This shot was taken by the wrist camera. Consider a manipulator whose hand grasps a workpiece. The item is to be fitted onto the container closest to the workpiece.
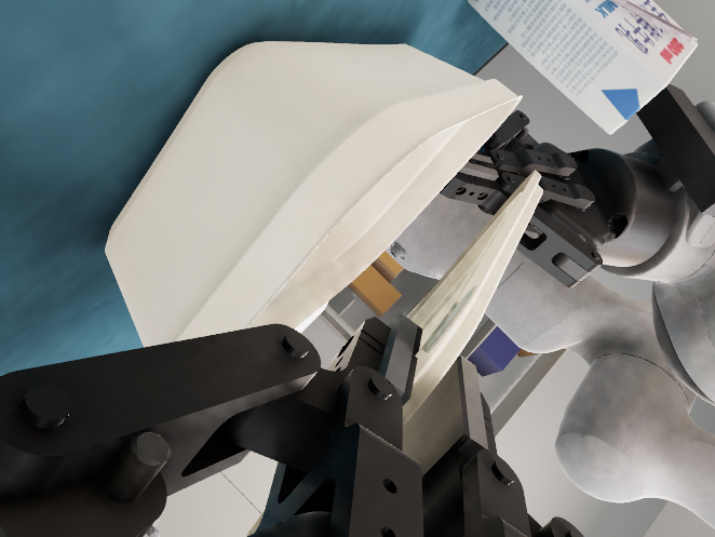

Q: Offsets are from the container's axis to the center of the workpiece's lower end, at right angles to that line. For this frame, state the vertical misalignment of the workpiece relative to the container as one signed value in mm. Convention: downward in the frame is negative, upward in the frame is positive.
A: -21.7 mm
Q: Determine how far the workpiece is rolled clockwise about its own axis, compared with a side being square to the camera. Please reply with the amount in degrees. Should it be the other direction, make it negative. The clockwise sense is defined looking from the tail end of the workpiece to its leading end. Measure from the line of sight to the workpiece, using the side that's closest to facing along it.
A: -32
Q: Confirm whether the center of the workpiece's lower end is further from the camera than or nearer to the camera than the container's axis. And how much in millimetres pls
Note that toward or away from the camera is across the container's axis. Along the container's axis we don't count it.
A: Hard to tell from this view: somewhere between 19.0 mm nearer and 1.0 mm nearer. I'd look again from closer, or from another side.
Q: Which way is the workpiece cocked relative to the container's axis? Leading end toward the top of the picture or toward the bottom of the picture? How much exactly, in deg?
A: Down, 5 deg
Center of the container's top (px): [379, 231]
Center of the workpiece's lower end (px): [405, 334]
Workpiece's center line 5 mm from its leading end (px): [415, 343]
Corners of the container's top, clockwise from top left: [401, 145], [533, 89], [371, 264], [138, 454]
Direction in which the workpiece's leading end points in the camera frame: [-0.77, -0.63, 0.05]
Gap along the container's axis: 35.6 mm
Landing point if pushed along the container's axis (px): [339, 269]
